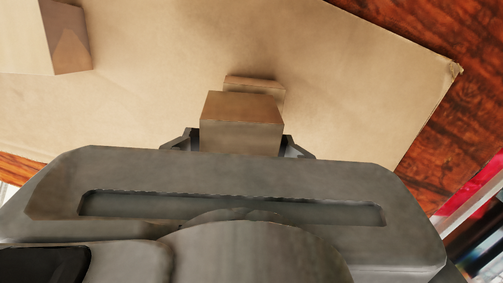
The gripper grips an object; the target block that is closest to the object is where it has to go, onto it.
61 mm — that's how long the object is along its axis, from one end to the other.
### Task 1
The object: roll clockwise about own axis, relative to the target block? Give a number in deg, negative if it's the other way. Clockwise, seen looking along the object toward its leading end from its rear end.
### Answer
-1

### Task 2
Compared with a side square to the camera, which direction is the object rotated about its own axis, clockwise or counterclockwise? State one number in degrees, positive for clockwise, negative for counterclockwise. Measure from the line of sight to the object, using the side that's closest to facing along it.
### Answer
6

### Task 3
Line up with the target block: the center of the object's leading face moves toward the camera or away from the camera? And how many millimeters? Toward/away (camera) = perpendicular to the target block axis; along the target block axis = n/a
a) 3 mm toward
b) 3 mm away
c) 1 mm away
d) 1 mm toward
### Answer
a

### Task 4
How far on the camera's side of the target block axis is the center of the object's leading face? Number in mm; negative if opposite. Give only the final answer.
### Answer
-3

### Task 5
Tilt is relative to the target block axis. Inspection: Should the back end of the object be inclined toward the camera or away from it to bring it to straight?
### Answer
The back end should be inclined 9° toward the camera.

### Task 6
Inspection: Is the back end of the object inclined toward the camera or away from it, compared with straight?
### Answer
The back end is inclined 9° away from the camera.

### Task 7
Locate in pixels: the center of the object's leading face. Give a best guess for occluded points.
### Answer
(238, 121)

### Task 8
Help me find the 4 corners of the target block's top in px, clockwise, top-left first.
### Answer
(222, 82), (286, 88), (277, 145), (218, 141)

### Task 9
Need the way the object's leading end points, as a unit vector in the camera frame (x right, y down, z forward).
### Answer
[-0.06, -0.51, 0.86]

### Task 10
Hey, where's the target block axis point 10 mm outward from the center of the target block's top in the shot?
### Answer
(252, 118)

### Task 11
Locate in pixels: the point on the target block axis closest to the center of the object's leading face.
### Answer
(251, 117)

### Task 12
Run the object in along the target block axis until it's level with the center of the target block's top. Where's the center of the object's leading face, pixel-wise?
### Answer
(238, 120)
